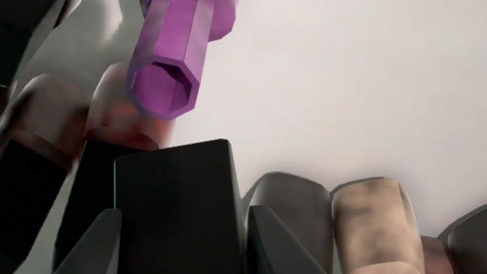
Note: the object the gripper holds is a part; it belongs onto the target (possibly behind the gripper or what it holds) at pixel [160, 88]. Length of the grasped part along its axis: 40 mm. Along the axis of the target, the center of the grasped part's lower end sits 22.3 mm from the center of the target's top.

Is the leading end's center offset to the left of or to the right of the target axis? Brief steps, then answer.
Leading end at (181,193), target at (160,88)
Gap along the axis ≈ 22.3 mm
Pushed straight on, it lands at (194,118)
Its miss has a component of 39.4 px to the right
Scale that way ≈ 5.15 px/mm
Offset = 39.4 / 5.15 = 7.7 mm
Answer: Right
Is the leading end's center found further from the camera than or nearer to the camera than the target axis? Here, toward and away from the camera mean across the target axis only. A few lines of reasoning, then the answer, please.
Leading end at (181,193), target at (160,88)
Gap along the axis ≈ 22.3 mm
Pushed straight on, it lands at (194,118)
Its miss has a component of 22.2 px further from the camera
Scale that way ≈ 4.26 px/mm
Offset = 22.2 / 4.26 = 5.2 mm
Answer: Further
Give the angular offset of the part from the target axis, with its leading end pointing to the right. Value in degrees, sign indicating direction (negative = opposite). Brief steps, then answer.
Leading end at (181,193)
10 mm back along its center line: (183,233)
If it were straight, that would be at (173,235)
The difference has a component of 9.4 px to the right
At about 6.32 px/mm, that's 9.4 / 6.32 = 1.5 mm
Its rear end leans asin(1.5 / 10) = 9° that way, so its leading end points to the left
Answer: -9
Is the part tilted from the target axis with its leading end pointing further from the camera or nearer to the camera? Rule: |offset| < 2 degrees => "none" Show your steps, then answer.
Leading end at (181,193)
10 mm back along its center line: (183,233)
If it were straight, that would be at (173,235)
The difference has a component of 2.9 px nearer to the camera
At about 4.7 px/mm, that's 2.9 / 4.7 = 0.6 mm
Its rear end leans asin(0.6 / 10) = 3° that way, so its leading end points further from the camera
Answer: Further
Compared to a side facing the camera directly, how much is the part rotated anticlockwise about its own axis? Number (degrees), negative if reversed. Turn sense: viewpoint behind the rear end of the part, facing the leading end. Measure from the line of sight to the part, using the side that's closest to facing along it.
7
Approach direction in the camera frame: [0.09, -0.48, 0.87]
